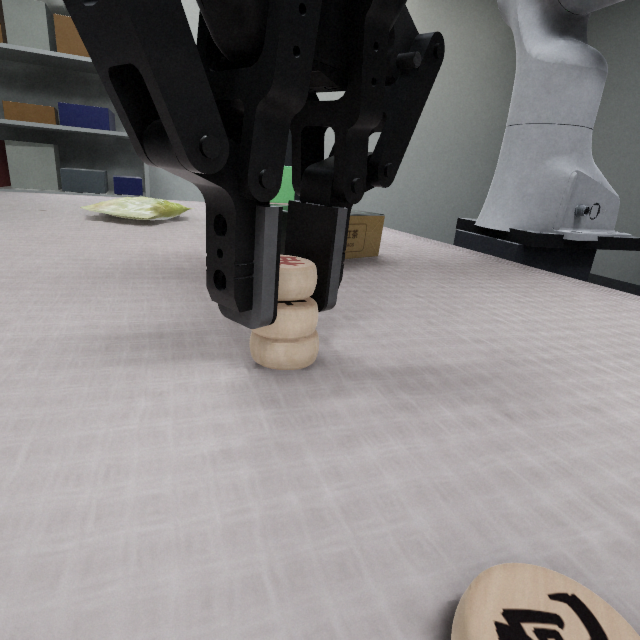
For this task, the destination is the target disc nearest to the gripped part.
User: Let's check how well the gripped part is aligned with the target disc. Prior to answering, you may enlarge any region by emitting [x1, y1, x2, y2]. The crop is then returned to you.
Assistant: [210, 220, 360, 370]
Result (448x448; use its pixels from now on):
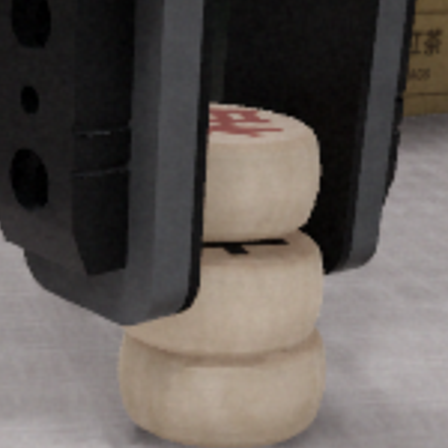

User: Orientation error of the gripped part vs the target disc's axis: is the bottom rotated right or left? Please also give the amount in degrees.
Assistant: 1° left

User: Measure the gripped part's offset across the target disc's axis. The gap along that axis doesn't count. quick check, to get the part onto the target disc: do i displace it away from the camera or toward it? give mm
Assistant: toward the camera, 2.1 mm

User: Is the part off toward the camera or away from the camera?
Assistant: away from the camera

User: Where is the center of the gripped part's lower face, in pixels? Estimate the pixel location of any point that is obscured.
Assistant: [209, 213]

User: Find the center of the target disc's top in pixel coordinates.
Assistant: [220, 236]

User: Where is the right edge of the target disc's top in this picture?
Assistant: [321, 242]

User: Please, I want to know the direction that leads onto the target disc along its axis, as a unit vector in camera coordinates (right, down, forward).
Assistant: [-0.08, 0.94, 0.32]

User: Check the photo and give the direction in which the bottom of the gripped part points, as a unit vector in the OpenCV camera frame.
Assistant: [-0.09, 0.94, 0.34]

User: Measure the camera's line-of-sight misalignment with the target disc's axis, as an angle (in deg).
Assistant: 74

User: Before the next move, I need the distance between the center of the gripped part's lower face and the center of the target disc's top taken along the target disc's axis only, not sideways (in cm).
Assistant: 0.21

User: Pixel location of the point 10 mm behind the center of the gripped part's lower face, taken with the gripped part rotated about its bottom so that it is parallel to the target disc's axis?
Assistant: [214, 128]

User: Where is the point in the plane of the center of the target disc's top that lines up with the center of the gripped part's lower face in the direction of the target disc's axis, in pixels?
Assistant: [208, 231]

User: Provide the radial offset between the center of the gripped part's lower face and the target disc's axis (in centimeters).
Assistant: 0.25
